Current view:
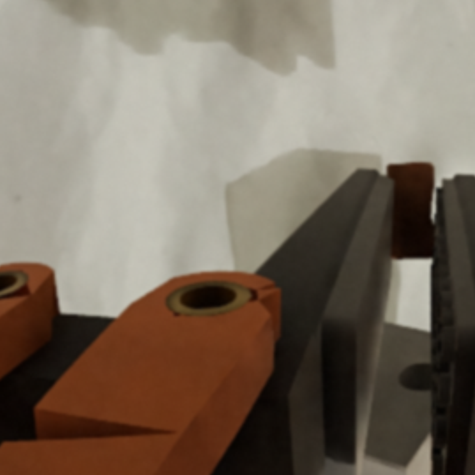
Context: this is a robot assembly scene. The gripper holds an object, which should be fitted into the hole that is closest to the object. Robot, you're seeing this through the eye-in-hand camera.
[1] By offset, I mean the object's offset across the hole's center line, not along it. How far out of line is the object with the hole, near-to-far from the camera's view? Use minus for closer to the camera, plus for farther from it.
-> -9.1 mm

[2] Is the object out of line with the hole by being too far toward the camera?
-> Yes

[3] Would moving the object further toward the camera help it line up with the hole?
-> No

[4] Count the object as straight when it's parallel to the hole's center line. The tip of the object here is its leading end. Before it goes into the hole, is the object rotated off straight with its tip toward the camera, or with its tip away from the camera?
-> It's rotated with its tip toward the camera.

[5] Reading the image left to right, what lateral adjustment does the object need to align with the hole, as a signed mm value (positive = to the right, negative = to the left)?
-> +1.6 mm

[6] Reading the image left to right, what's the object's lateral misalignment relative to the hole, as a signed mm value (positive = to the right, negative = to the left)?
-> -1.6 mm
